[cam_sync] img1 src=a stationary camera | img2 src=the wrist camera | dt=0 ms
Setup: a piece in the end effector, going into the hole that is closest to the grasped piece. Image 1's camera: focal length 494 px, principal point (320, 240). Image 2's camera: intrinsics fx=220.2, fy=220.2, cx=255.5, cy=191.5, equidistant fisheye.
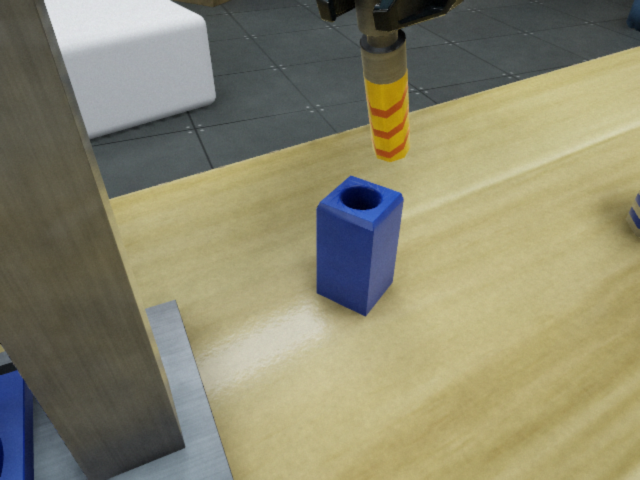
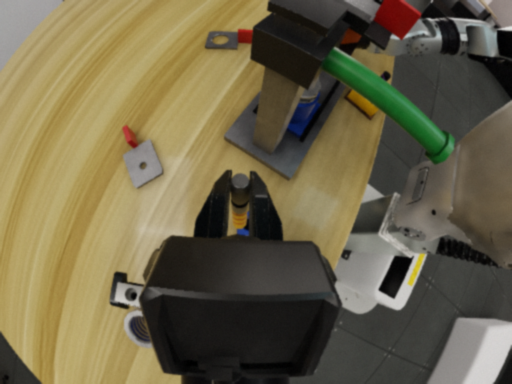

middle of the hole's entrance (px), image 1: (361, 197)
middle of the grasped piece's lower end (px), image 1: (391, 149)
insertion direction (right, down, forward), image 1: [0.00, 0.77, 0.64]
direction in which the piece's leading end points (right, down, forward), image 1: [0.17, 0.55, 0.82]
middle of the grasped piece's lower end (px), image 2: (239, 222)
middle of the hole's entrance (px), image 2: (249, 223)
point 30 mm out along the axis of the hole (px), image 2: (251, 221)
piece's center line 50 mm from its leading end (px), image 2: (240, 193)
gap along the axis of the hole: 23 mm
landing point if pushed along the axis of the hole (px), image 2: (239, 223)
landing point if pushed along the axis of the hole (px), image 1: (385, 205)

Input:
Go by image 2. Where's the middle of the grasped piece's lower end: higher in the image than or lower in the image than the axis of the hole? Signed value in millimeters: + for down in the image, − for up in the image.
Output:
0

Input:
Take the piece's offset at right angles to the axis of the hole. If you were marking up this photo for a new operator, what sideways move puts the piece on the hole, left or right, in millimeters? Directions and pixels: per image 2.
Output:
Right, 10 mm

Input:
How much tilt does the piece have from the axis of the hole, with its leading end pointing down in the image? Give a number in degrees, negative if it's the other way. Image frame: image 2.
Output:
19

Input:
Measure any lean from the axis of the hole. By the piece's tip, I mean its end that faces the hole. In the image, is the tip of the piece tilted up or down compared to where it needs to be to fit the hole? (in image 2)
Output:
down
